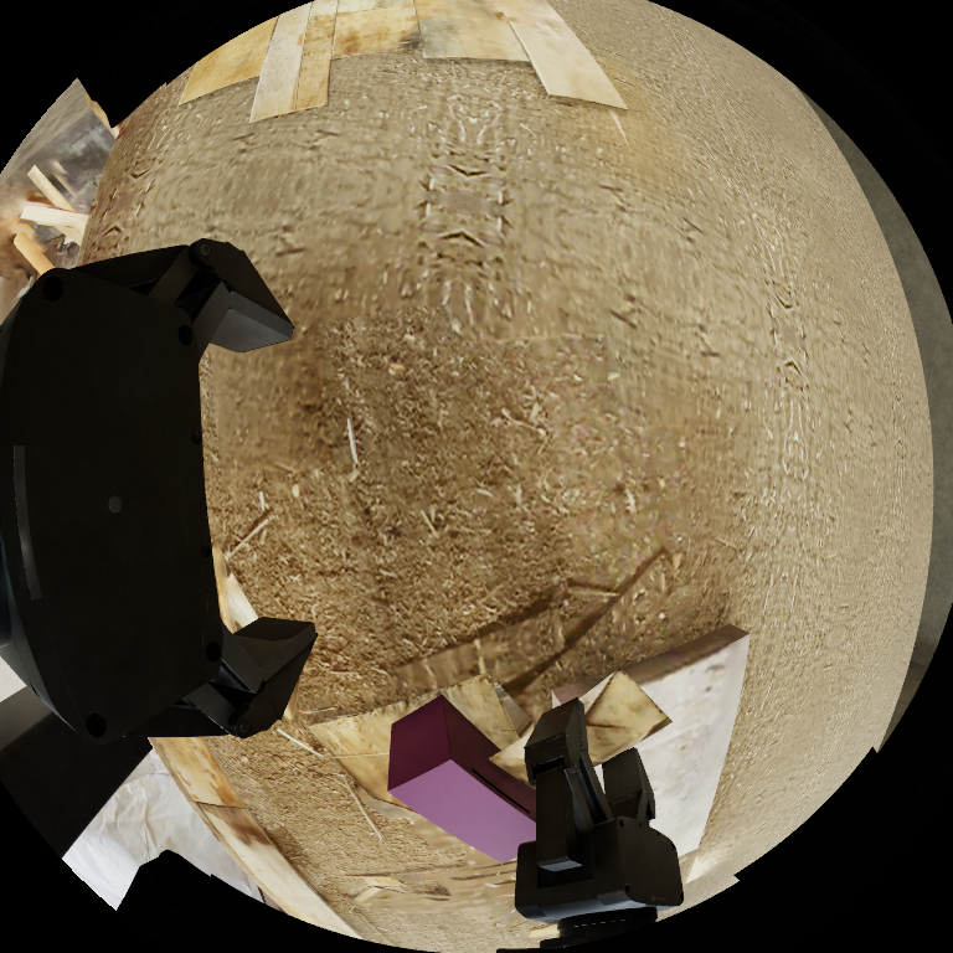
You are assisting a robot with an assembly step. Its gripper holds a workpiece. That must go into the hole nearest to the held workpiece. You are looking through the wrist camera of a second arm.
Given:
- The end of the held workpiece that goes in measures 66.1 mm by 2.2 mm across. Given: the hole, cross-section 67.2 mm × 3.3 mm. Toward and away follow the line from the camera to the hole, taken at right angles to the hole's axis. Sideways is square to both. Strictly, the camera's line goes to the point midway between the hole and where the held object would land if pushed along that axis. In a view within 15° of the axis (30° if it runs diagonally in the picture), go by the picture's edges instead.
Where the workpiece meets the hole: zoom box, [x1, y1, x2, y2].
[430, 610, 760, 940]
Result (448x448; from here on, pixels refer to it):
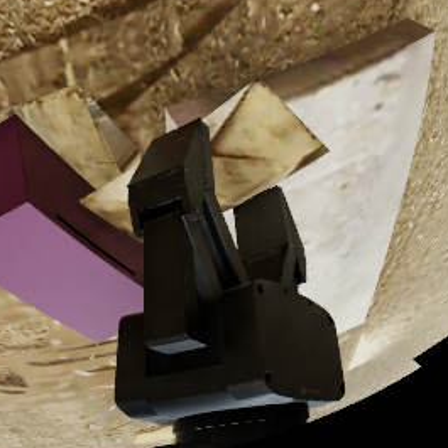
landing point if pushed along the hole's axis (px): (110, 229)
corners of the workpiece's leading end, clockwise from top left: (79, 200), (148, 243), (148, 246), (79, 203)
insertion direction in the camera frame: [-0.81, 0.58, -0.10]

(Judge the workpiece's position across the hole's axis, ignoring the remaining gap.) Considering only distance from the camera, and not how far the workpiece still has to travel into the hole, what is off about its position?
It is too far from the camera

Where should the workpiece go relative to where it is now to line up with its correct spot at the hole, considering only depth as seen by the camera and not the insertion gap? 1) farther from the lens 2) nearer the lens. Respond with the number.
2

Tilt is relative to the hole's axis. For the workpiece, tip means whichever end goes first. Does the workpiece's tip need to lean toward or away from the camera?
It needs to lean toward the camera.

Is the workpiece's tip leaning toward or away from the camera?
It's leaning away from the camera.

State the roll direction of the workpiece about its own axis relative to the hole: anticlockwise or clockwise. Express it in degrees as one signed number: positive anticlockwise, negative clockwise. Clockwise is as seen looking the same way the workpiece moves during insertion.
2.3
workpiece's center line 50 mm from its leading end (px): (197, 182)

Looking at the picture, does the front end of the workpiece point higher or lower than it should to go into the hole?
higher

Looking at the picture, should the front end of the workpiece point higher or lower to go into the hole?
lower
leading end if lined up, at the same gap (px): (105, 245)
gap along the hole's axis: 3.7 mm
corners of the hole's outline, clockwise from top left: (55, 212), (135, 273), (136, 277), (56, 217)
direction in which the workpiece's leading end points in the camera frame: [-0.77, 0.63, 0.10]
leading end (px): (115, 225)
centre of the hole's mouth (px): (98, 248)
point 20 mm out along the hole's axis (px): (135, 227)
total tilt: 11.6°
